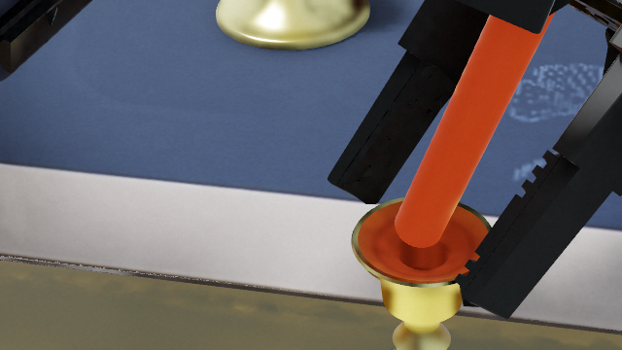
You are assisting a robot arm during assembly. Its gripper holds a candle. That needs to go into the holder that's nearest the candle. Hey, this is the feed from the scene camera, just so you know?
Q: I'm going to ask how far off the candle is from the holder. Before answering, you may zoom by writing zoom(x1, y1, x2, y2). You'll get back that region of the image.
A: zoom(290, 90, 550, 350)
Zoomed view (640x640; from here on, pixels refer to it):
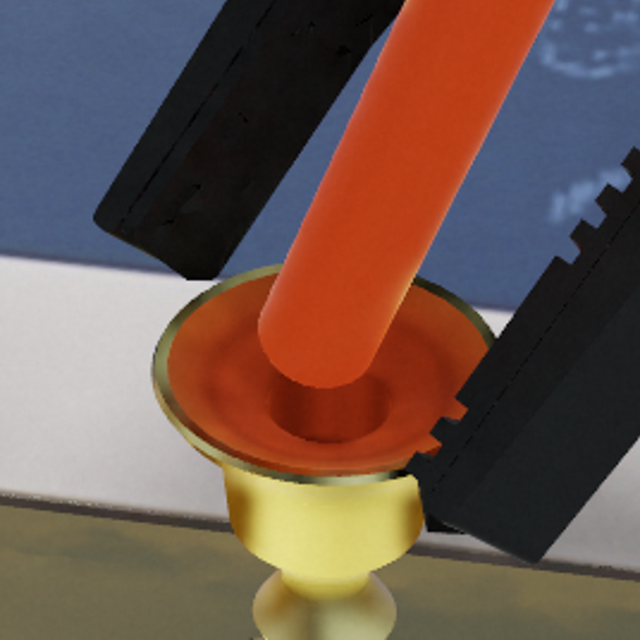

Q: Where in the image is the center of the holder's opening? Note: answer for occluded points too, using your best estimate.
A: (329, 363)

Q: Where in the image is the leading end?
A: (312, 344)

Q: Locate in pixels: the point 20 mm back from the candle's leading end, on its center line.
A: (375, 214)

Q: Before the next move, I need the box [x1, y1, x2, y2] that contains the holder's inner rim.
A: [173, 270, 485, 463]

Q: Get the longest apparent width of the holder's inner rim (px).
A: 312

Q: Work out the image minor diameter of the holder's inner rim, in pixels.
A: 192

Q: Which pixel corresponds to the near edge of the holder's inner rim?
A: (327, 464)

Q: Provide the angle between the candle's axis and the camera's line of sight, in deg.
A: 41

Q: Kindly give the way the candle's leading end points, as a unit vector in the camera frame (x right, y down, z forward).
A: [-0.23, 0.62, 0.75]

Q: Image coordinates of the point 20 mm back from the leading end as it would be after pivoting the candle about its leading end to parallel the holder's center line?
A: (315, 173)

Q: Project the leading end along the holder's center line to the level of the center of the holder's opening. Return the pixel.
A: (311, 385)

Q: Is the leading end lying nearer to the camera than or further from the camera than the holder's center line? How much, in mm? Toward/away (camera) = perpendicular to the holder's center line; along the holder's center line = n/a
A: 3 mm nearer

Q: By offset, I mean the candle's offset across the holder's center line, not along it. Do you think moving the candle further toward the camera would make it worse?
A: Yes

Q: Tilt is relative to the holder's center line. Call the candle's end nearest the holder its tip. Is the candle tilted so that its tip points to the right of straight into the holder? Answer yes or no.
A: no

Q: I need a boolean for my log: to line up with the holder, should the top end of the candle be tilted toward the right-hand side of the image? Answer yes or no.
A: no

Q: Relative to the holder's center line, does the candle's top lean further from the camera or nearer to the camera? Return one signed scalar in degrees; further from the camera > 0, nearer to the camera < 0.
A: -14
